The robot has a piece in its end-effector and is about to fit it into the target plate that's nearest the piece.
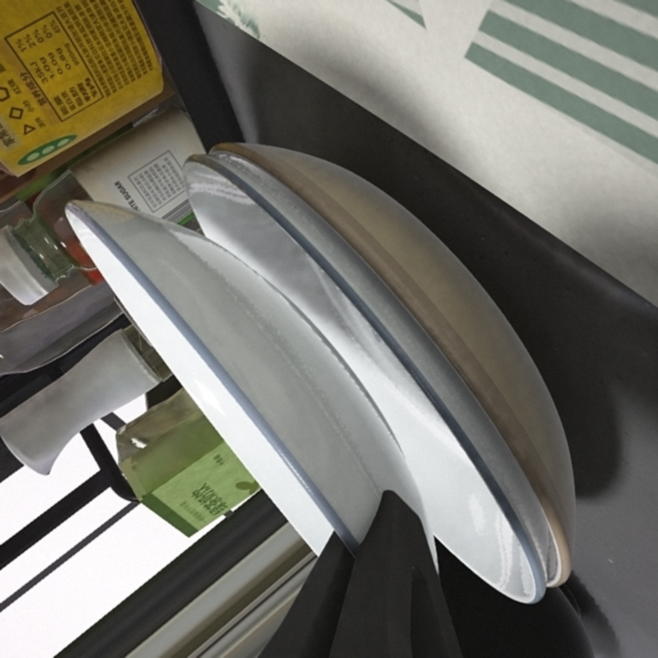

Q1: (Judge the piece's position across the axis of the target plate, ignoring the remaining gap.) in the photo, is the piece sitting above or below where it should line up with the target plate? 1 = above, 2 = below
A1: 1

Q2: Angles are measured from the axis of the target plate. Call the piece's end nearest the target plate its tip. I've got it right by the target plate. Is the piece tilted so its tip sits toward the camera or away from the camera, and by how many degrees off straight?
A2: Tip away from the camera, 5°

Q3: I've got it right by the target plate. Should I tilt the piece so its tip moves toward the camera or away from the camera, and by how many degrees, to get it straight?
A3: Tip toward the camera, 5°

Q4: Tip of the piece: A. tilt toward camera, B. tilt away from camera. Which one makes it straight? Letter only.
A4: A

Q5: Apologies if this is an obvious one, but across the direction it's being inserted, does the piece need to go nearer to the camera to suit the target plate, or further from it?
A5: further
